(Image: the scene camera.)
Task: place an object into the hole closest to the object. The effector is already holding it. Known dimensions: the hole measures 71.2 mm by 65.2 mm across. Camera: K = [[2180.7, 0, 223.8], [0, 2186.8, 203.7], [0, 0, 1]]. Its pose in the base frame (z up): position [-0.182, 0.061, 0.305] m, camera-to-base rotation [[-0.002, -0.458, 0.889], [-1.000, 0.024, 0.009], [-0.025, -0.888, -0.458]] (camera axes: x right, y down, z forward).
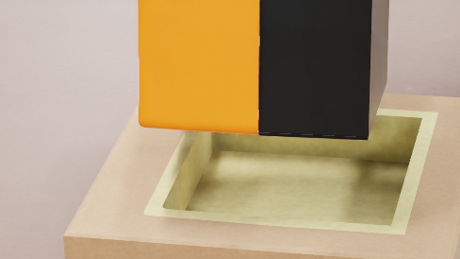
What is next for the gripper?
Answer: Tilt the object's tail end 11.4° nearer to the camera, pivoting on its leading end. Turn it 3.4° clockwise, as seen from its tail end. Shift the object 8.0 mm to the right and 3.1 mm further from the camera. Then slide it straight in.
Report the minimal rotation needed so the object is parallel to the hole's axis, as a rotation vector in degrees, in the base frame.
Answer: [-2, -11, 0]
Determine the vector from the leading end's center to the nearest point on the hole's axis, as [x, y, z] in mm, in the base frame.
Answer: [2.9, -8.1, 0.0]
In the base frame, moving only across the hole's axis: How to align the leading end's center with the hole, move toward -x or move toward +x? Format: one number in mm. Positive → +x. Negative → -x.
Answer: 2.9
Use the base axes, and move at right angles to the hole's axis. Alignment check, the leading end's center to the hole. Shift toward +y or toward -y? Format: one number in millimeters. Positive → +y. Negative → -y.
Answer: -8.1
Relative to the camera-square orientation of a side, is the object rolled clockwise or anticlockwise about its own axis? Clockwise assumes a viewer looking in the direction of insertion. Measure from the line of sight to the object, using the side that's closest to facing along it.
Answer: clockwise
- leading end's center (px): (268, 107)
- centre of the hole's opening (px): (296, 161)
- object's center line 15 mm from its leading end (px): (268, 56)
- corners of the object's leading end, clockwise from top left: (179, 77), (387, 85), (368, 141), (138, 131)
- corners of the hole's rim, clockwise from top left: (212, 104), (422, 117), (391, 226), (160, 209)
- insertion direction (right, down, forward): [0.03, 0.89, 0.46]
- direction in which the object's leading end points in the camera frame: [-0.01, 0.96, 0.27]
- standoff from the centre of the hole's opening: 18.9 mm
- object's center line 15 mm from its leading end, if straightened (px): (267, 59)
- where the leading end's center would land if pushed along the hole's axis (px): (269, 166)
